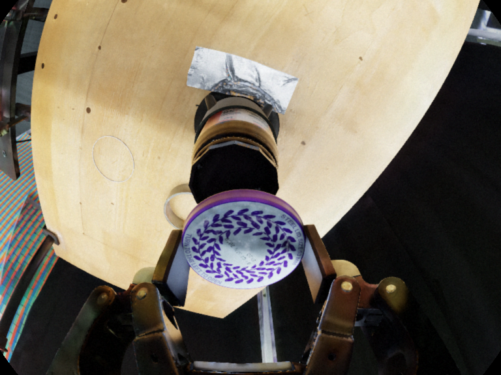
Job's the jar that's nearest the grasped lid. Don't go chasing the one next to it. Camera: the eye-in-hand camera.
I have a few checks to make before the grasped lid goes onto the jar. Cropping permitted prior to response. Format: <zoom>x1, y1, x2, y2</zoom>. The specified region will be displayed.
<zoom>150, 90, 400, 340</zoom>
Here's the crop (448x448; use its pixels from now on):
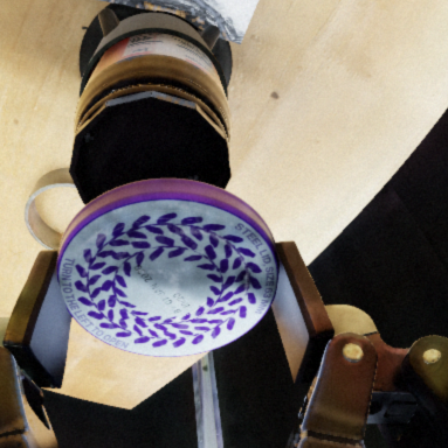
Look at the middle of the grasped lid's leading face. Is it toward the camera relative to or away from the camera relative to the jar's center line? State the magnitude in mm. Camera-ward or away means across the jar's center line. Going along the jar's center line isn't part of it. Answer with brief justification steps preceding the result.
Leading end at [167, 275], jar at [149, 173]
Gap along the axis ≈ 39.6 mm
Pushed straight on, it lands at [167, 195]
Its miss has a component of 21.4 px away from the camera
Scale that way ≈ 2.17 px/mm
Offset = 21.4 / 2.17 = 9.9 mm
Answer: 9.9 mm away
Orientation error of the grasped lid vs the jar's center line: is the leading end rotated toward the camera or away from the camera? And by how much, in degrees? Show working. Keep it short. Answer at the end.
Leading end at [167, 275]
10 mm back along its center line: [168, 299]
If it were straight, that would be at [168, 301]
The difference has a component of 2.6 px toward the camera
At about 2.08 px/mm, that's 2.6 / 2.08 = 1.2 mm
Its back end leans asin(1.2 / 10) = 7° that way, so its leading end points away from the camera
Answer: 7 degrees away
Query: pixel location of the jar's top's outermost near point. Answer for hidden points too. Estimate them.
[151, 97]
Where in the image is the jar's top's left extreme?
[69, 171]
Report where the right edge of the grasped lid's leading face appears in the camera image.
[275, 274]
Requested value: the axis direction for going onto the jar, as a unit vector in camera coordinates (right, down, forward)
[-0.03, -0.56, 0.83]
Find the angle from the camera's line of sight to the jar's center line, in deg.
34
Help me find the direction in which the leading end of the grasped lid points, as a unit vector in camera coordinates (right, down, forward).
[-0.03, -0.45, 0.89]
